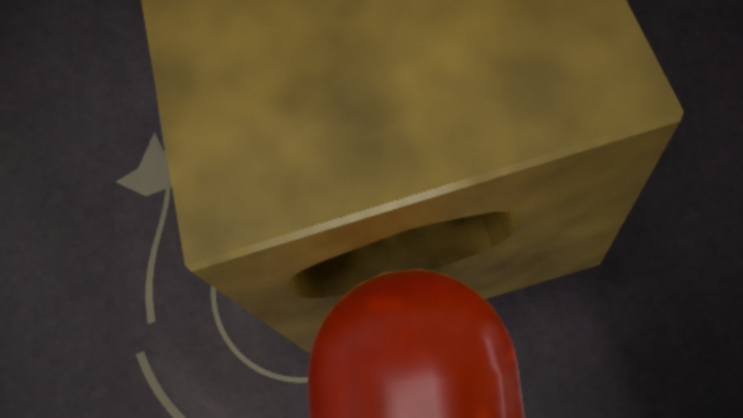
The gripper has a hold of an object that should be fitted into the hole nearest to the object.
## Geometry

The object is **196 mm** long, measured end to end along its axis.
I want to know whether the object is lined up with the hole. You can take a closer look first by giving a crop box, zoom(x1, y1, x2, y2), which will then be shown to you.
zoom(140, 8, 550, 418)
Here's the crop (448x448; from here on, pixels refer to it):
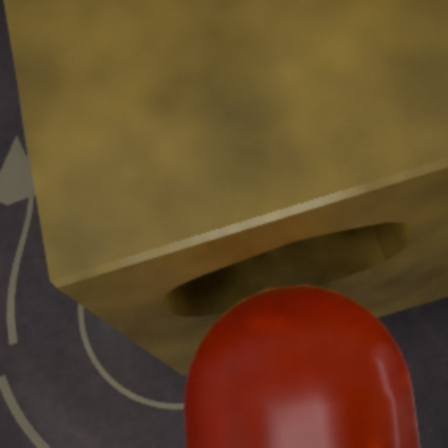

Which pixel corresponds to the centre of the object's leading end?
(289, 289)

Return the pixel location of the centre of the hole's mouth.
(288, 271)

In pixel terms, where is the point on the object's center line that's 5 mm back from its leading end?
(293, 344)

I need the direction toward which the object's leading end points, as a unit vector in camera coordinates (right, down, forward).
[-0.06, -0.94, 0.35]

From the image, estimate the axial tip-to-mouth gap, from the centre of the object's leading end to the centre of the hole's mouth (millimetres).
1

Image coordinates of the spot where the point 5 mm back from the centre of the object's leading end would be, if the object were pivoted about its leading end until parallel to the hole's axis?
(304, 342)

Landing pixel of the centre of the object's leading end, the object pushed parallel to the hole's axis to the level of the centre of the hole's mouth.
(284, 274)

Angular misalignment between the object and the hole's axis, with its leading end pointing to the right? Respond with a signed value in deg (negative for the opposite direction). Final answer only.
12

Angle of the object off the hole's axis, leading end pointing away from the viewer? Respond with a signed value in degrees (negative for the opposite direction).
-2
